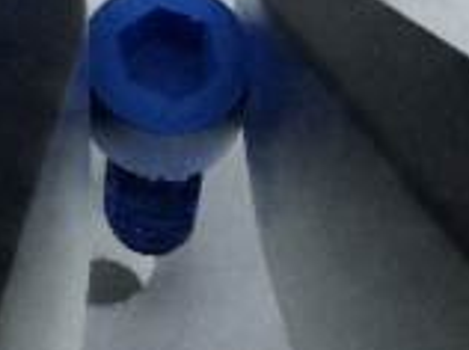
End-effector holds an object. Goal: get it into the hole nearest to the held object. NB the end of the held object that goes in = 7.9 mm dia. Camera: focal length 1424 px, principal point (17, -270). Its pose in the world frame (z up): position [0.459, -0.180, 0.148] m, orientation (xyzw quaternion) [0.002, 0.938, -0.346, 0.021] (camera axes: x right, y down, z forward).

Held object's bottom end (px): (149, 210)
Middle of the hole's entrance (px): (103, 253)
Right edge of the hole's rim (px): (153, 257)
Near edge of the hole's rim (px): (100, 305)
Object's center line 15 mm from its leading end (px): (158, 132)
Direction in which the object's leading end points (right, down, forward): [0.03, 0.66, 0.75]
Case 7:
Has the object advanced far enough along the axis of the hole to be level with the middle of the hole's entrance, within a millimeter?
No
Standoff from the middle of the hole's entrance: 8 mm
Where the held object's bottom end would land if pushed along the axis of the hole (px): (147, 244)
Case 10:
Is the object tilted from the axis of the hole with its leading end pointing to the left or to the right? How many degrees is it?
Left, 1°
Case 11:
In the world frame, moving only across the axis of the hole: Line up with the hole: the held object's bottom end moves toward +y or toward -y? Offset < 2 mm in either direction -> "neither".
neither
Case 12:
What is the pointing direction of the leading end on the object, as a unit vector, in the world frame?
[0.01, 0.01, -1.00]
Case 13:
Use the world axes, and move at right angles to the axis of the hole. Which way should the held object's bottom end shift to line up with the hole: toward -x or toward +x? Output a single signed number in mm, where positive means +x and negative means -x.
+4
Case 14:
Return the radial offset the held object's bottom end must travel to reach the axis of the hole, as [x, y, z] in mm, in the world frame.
[4.0, 0.8, 0.0]
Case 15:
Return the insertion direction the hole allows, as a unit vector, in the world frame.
[0.00, 0.00, -1.00]
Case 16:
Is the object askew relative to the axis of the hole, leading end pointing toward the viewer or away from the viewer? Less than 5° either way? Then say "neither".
neither
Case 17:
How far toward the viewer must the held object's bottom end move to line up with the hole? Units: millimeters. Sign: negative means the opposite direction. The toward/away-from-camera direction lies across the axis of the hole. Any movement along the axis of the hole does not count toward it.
+1
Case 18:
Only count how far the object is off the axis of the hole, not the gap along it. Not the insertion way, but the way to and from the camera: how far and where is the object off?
1 mm too far from the camera
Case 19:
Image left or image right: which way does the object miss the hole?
Image right
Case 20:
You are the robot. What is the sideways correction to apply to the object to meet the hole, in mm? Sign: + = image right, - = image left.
-4 mm
